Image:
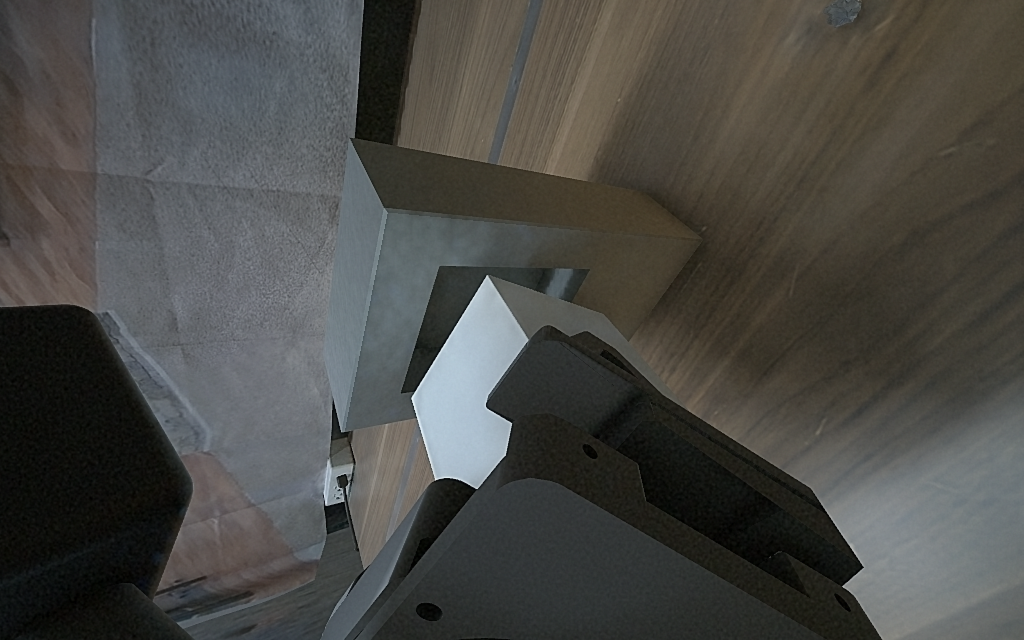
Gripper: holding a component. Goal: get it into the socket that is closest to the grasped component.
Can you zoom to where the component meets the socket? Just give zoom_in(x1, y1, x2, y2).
zoom_in(310, 130, 690, 510)
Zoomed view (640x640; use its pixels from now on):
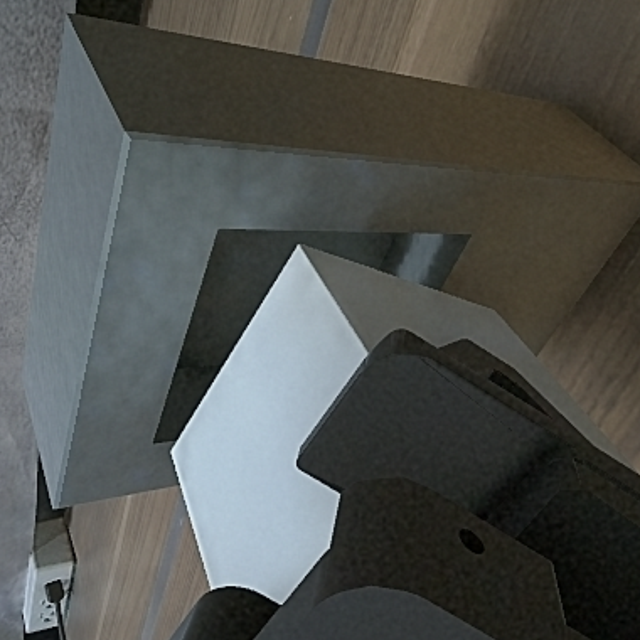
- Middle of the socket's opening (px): (311, 339)
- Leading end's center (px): (339, 377)
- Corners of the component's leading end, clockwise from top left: (298, 242), (494, 309), (367, 471), (169, 451)
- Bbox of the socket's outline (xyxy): [152, 228, 472, 444]
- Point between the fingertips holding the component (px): (400, 461)
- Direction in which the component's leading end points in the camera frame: [-0.38, -0.62, 0.69]
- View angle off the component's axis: 51 degrees
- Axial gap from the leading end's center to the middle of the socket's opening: 10.6 mm
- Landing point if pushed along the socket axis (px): (321, 348)
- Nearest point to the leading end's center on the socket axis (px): (329, 369)
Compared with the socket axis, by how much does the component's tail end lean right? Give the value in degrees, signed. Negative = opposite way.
-1
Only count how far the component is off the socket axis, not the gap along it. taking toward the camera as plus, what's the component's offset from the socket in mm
-5.7 mm
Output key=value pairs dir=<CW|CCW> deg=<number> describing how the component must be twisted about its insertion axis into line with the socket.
dir=CCW deg=14
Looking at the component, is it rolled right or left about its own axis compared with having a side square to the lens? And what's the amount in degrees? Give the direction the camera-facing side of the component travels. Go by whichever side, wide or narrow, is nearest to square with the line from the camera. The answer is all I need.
Left, 36 degrees
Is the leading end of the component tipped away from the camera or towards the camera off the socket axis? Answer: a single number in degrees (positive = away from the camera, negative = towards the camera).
7
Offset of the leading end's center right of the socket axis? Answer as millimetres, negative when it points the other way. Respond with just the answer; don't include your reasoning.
1.0
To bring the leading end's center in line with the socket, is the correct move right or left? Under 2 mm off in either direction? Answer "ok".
ok
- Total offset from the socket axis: 5.8 mm
